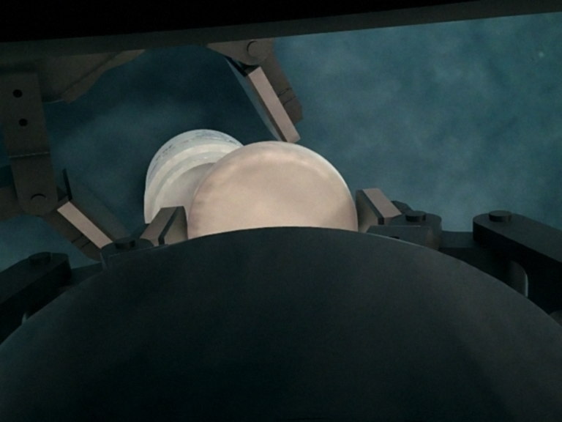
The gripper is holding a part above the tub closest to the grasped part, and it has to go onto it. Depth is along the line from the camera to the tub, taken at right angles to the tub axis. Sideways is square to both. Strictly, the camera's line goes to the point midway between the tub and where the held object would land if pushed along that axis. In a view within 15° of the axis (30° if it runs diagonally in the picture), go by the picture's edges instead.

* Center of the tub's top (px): (216, 218)
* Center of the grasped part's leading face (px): (272, 222)
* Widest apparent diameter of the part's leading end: 165 px
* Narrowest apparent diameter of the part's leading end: 156 px
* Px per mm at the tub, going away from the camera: 2.7
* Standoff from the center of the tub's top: 12.0 mm
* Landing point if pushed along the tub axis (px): (265, 212)
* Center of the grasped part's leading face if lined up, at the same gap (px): (221, 229)
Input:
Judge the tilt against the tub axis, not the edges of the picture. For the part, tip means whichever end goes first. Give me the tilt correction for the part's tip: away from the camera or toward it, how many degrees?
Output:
Toward the camera, 5°
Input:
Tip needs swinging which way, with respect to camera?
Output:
Toward the camera.
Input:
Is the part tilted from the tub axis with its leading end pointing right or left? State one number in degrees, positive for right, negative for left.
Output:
10
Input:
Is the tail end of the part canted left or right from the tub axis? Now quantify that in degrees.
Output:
Left, 10°
